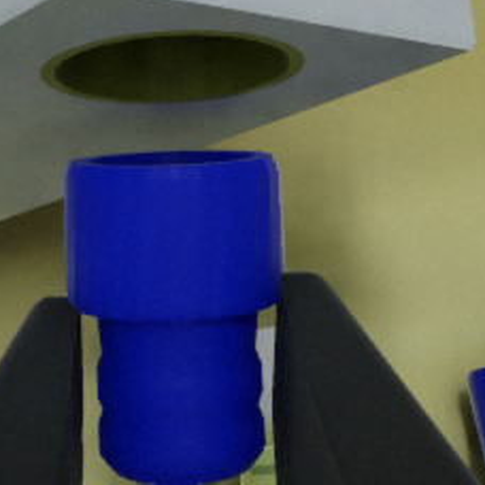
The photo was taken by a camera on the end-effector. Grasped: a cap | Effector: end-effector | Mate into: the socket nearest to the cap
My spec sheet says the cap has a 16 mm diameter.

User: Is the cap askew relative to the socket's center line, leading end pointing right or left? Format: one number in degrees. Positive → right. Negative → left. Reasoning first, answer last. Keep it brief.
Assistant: Leading end at (171, 158)
20 mm back along its center line: (181, 444)
If it were straight, that would be at (186, 453)
The difference has a component of 4.3 px left
At about 14.3 px/mm, that's 4.3 / 14.3 = 0.3 mm
Its rear end leans asin(0.3 / 20) = 1° that way, so its leading end points right
Answer: +1
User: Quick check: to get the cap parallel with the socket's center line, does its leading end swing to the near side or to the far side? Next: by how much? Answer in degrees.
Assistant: far side, 16 deg
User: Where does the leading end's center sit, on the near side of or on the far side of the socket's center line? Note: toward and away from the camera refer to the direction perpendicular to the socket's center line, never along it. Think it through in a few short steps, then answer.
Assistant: Leading end at (171, 158), socket at (172, 70)
Gap along the axis ≈ 5.1 mm
Pushed straight in, it lands at (167, 90)
Its miss has a component of 20.5 px to the far side
Scale that way ≈ 3.6 px/mm
Offset = 20.5 / 3.6 = 5.7 mm
Answer: far side
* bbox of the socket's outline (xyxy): [54, 34, 290, 100]
